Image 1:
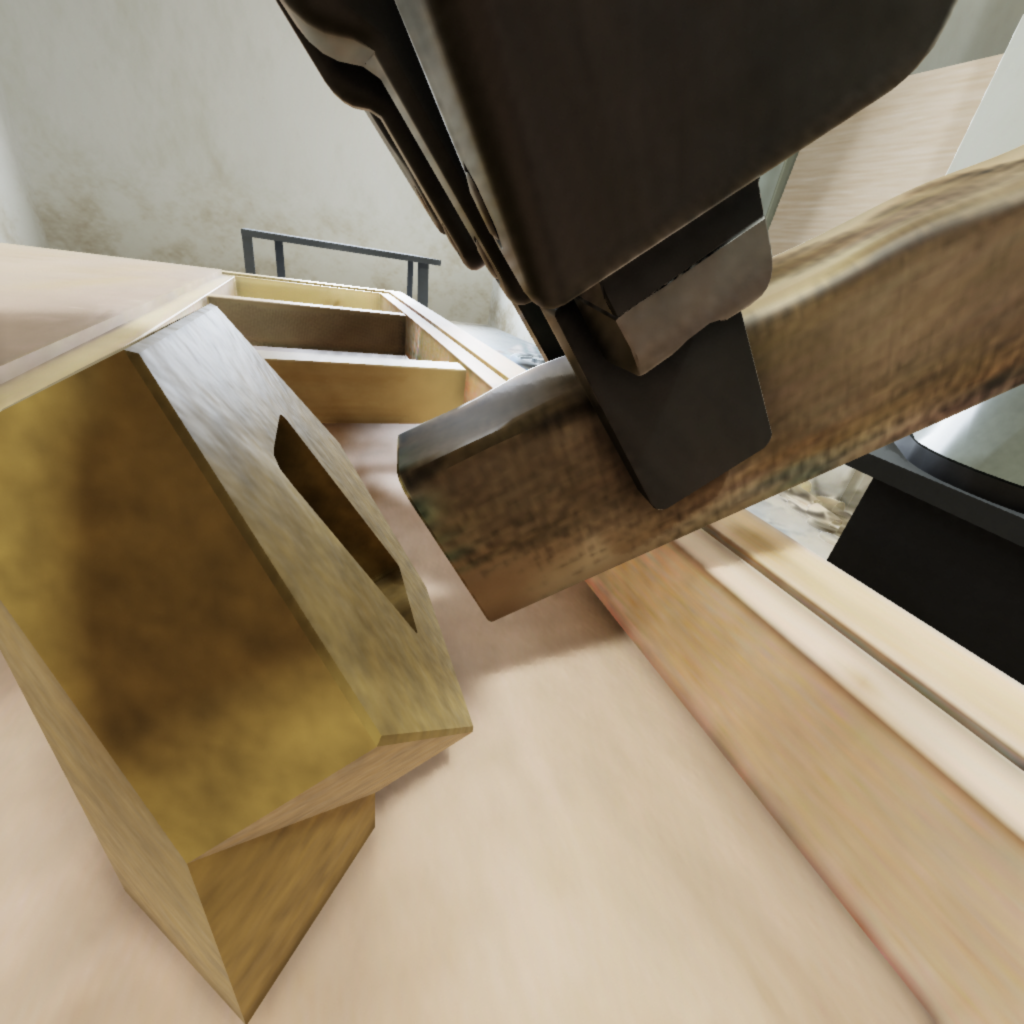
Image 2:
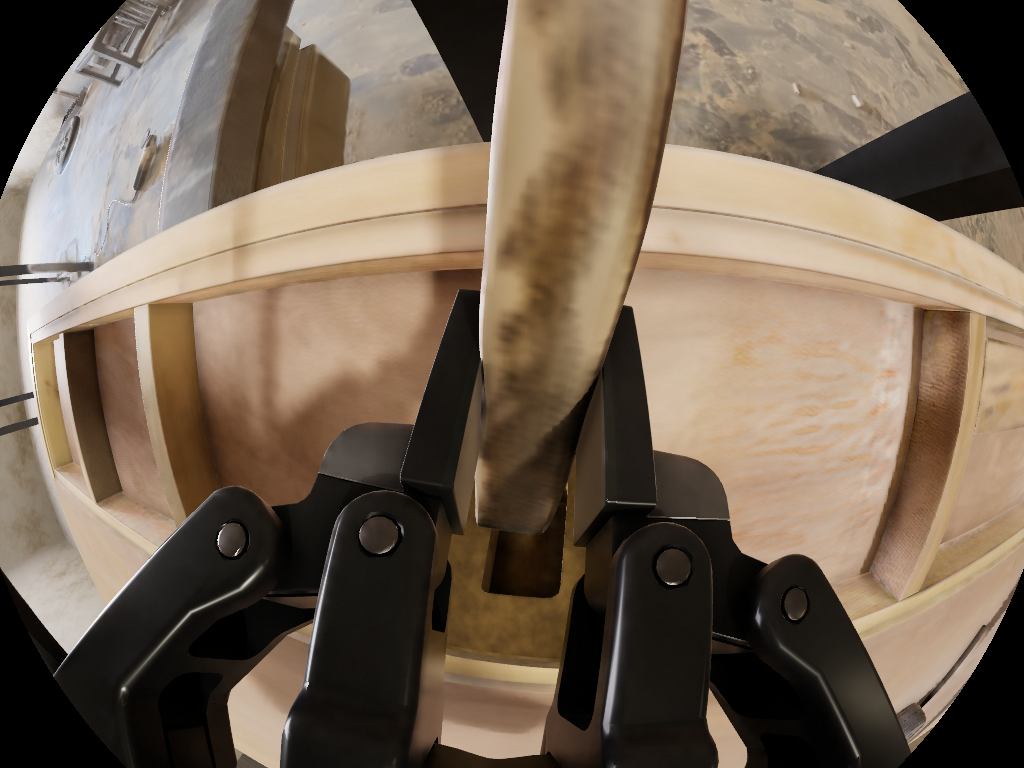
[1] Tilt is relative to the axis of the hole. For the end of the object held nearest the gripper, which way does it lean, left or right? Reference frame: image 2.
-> right

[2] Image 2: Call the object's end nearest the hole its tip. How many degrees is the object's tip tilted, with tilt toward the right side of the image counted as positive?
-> -9°

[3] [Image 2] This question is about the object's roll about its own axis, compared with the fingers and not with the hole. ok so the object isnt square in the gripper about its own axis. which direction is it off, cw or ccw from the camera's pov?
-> cw

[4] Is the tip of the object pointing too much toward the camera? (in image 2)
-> No

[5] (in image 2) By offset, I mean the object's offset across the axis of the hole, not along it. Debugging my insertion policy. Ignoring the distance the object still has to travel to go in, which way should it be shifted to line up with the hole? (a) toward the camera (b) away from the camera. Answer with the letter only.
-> a
